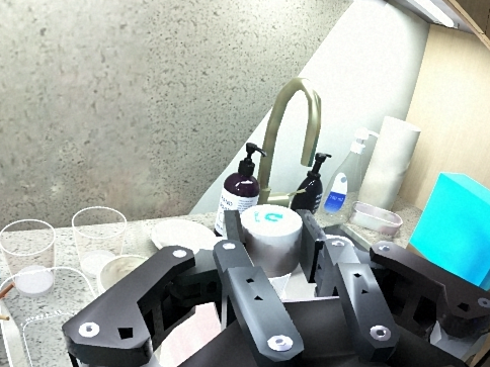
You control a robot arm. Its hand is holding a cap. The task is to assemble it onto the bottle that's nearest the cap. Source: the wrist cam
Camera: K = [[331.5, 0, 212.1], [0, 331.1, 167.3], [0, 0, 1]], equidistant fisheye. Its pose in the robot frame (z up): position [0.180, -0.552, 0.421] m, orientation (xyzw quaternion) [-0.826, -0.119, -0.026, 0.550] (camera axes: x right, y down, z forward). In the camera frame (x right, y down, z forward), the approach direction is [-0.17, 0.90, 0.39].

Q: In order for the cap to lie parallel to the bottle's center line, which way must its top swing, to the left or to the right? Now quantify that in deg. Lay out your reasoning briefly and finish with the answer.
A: Leading end at x=267, y=258
20 mm back along its center line: x=271, y=224
If it were straight, that would be at x=277, y=225
The difference has a component of 6.8 px to the left
At about 2.09 px/mm, that's 6.8 / 2.09 = 3.3 mm
Its top leans asin(3.3 / 20) = 9° that way, so its leading end points to the right
So: right, 9°
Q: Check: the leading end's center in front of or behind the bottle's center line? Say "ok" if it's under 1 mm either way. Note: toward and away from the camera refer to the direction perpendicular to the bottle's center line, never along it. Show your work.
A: Leading end at x=267, y=258, bottle at x=269, y=261
Gap along the axis ≈ 3.5 mm
Pushed straight on, it lands at x=265, y=263
Its miss has a component of 2.8 px toward the viewer
Scale that way ≈ 1.16 px/mm
Offset = 2.8 / 1.16 = 2.4 mm
So: in front
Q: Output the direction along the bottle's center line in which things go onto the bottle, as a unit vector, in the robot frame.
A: [0.00, 0.00, -1.00]
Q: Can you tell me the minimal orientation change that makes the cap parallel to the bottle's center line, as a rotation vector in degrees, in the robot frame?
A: [1, 9, 0]
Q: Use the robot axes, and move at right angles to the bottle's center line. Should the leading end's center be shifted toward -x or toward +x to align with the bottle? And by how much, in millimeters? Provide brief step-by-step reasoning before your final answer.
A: Move to the right ≈ 1.6 mm, along [0.99, -0.17, 0.00]
Move away from the viewer ≈ 2.4 mm, along [0.17, 0.99, 0.00]
x: 1.6 × 0.99 + 2.4 × 0.17 = 2.0 mm
So: +x, 2.0 mm
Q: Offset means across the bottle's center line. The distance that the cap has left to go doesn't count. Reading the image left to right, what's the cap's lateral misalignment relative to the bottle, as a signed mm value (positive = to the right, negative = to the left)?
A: -1.6 mm
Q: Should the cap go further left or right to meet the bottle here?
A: right
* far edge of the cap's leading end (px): x=272, y=241
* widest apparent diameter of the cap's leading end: 64 px
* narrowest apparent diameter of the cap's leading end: 37 px
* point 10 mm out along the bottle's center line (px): x=274, y=246
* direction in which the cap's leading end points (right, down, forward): [-0.02, 0.93, 0.36]
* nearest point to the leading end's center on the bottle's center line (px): x=270, y=256
